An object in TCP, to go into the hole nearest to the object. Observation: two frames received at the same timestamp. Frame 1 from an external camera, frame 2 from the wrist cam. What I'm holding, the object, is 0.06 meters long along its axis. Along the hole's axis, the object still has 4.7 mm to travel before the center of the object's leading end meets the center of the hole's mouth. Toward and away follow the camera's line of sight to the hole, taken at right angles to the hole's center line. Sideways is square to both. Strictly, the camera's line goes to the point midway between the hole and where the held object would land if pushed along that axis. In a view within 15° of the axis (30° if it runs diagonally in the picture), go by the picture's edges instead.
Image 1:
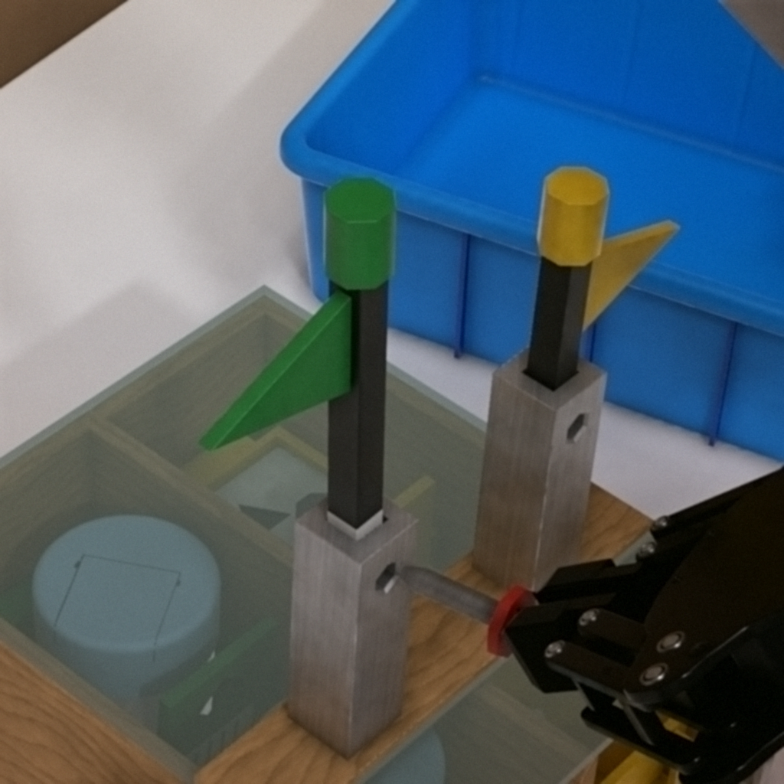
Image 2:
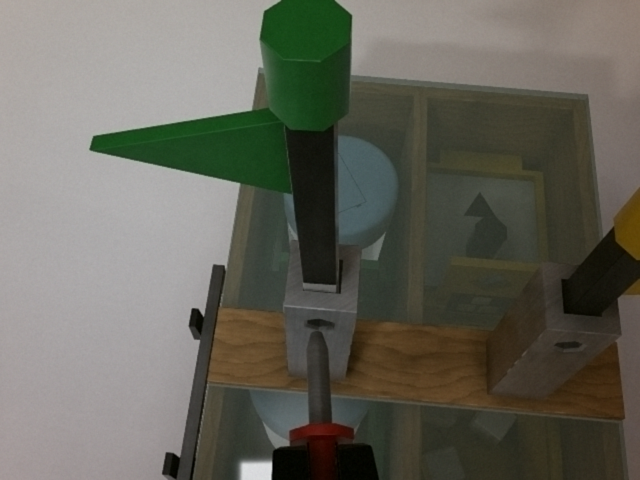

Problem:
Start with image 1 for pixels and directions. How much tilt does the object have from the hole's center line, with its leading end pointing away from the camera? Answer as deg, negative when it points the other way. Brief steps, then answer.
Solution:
Leading end at (402, 571)
20 mm back along its center line: (478, 606)
If it were straight, that would be at (471, 617)
The difference has a component of 0.7 px farther from the camera
At about 1.79 px/mm, that's 0.7 / 1.79 = 0.4 mm
Its tail end leans asin(0.4 / 20) = 1° that way, so its leading end points closer to the camera
Final answer: -1

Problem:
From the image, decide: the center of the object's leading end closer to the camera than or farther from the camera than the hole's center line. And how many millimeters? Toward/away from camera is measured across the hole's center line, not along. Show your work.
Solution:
Image 1: leading end at (402, 571), hole at (387, 578)
Image 2: leading end at (316, 333), hole at (319, 324)
Let g be the gap along the axis, d the offset away from image 1's camera, and s the offset downward in image 1
s ≈ -3.2 mm
In image 1 it looks 2.1 mm out along the axis: 0.9 g + 0.43 d = 2.1
In image 2 it looks -0.6 mm across the axis (right is positive): 0.61 d - 0.79 s = -0.6
Solving: g = 4.8 mm, d = -5.1 mm
Final answer: 5.1 mm closer

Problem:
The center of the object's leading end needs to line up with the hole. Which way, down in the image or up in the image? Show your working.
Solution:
Leading end at (402, 571), hole at (387, 578)
Gap along the axis ≈ 4.7 mm
Pushed straight in, it lands at (387, 561)
Its miss has a component of 14.2 px up in the image
Scale that way ≈ 4.44 px/mm
Offset = 14.2 / 4.44 = 3.2 mm
Final answer: Down
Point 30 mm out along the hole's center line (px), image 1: (489, 647)
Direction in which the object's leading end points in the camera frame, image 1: [-0.83, -0.35, 0.43]
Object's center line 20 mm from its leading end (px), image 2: (319, 405)
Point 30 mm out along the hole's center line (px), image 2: (309, 432)
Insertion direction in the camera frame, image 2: [0.09, -0.89, 0.45]
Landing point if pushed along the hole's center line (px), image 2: (317, 316)

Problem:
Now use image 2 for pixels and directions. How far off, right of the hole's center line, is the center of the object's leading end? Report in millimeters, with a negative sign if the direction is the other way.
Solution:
-0.6
